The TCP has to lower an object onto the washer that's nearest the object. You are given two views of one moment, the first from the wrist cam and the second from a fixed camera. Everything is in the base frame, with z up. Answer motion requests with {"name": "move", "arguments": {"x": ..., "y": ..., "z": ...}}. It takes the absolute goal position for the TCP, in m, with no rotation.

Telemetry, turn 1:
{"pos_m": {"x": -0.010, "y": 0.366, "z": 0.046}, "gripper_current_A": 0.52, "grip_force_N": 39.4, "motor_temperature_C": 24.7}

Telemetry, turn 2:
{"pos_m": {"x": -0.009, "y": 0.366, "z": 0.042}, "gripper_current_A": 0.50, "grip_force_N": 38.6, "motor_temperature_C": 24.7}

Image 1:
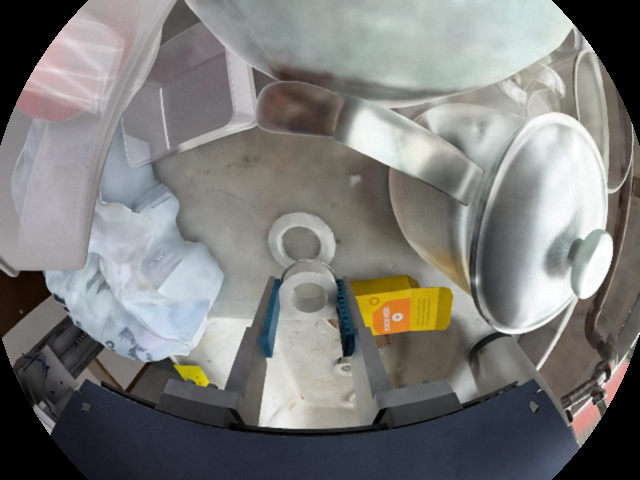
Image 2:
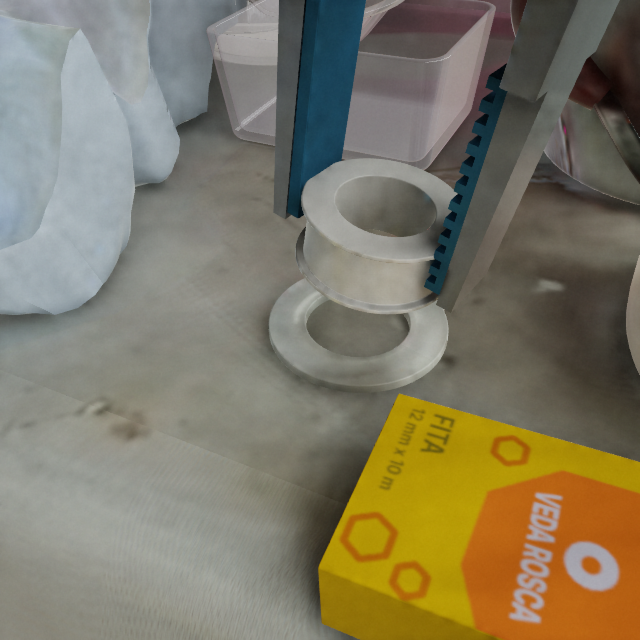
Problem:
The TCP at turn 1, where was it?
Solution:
{"x": -0.010, "y": 0.366, "z": 0.046}

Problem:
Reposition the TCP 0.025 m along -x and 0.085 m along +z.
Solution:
{"name": "move", "arguments": {"x": -0.034, "y": 0.366, "z": 0.127}}

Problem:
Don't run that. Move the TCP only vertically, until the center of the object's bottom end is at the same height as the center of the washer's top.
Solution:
{"name": "move", "arguments": {"x": -0.009, "y": 0.366, "z": 0.009}}
